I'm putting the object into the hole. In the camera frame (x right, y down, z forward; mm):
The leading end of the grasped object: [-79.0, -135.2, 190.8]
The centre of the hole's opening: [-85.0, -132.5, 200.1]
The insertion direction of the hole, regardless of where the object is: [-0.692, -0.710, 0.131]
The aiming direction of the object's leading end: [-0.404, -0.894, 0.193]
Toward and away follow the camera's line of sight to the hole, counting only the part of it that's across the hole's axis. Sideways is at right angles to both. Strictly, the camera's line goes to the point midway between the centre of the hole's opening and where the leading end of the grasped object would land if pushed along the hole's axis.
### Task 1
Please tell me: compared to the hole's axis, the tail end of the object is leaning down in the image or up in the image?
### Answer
Down
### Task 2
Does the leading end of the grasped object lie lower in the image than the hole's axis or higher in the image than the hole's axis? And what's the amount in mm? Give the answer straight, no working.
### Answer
Higher, 8 mm
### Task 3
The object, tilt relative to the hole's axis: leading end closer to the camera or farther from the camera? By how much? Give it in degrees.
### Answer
Farther, 8.1°
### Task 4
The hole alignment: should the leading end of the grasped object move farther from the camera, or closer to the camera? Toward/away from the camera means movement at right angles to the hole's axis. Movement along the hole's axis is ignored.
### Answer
Farther
